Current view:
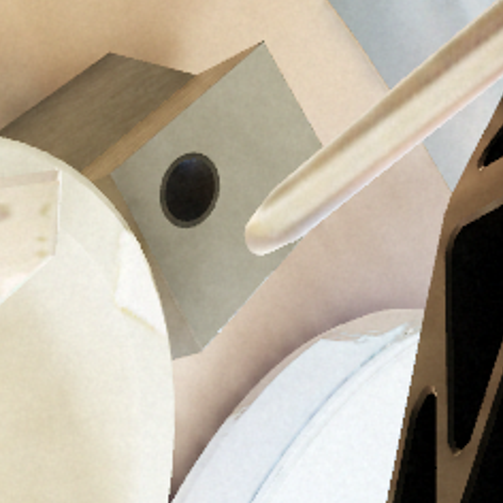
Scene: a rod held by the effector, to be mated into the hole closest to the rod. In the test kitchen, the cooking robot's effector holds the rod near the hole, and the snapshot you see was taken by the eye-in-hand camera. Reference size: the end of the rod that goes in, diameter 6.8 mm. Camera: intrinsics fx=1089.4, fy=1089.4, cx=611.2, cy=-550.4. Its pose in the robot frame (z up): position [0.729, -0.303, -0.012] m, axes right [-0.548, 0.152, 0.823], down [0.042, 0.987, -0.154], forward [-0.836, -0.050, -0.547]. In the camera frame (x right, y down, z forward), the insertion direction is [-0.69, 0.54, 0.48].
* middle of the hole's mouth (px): (190, 189)
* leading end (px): (261, 234)
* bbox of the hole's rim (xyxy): [164, 158, 215, 221]
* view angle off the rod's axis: 31°
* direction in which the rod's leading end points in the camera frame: [-0.61, 0.68, 0.40]
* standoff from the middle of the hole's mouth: 32 mm
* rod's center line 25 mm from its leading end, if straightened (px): (367, 196)
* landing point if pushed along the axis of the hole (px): (148, 274)
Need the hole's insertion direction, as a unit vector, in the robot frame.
[0.00, 0.40, -0.92]
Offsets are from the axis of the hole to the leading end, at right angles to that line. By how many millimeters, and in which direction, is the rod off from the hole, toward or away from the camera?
8 mm toward the camera
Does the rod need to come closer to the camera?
No.
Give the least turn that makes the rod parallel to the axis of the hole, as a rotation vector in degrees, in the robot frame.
[-10, 1, 1]
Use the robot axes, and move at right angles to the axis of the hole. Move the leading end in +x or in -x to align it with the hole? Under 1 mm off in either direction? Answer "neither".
-x
